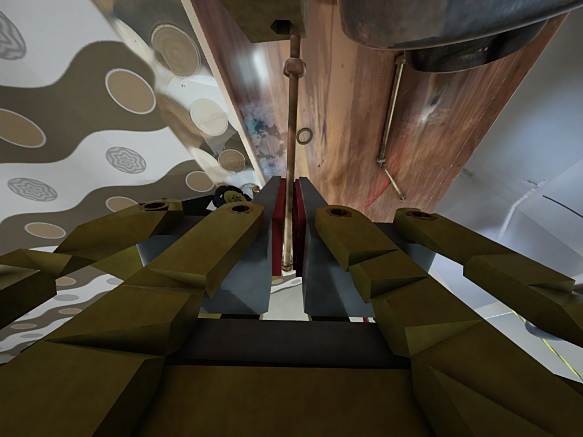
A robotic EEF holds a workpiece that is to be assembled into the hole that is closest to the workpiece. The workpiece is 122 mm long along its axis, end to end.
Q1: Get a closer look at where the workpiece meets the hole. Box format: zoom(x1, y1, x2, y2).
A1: zoom(240, 0, 380, 140)
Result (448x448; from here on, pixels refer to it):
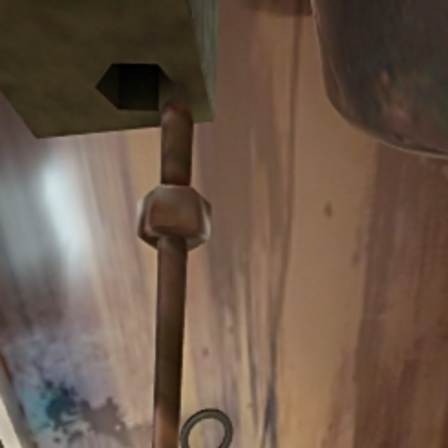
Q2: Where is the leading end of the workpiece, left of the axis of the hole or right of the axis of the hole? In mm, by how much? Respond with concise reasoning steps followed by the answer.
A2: Leading end at (177, 113), hole at (136, 88)
Gap along the axis ≈ 2.7 mm
Pushed straight in, it lands at (178, 89)
Its miss has a component of 41.6 px right
Scale that way ≈ 7.25 px/mm
Offset = 41.6 / 7.25 = 5.7 mm
Answer: right, 5.7 mm
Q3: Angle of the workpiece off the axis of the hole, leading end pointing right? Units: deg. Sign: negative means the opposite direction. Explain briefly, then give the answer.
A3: Leading end at (177, 113)
30 mm back along its center line: (168, 356)
If it were straight, that would be at (172, 356)
The difference has a component of 4.0 px left
At about 6.43 px/mm, that's 4.0 / 6.43 = 0.6 mm
Its rear end leans asin(0.6 / 30) = 1° that way, so its leading end points right
Answer: 1
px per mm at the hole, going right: 7.3
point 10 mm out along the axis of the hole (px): (136, 177)
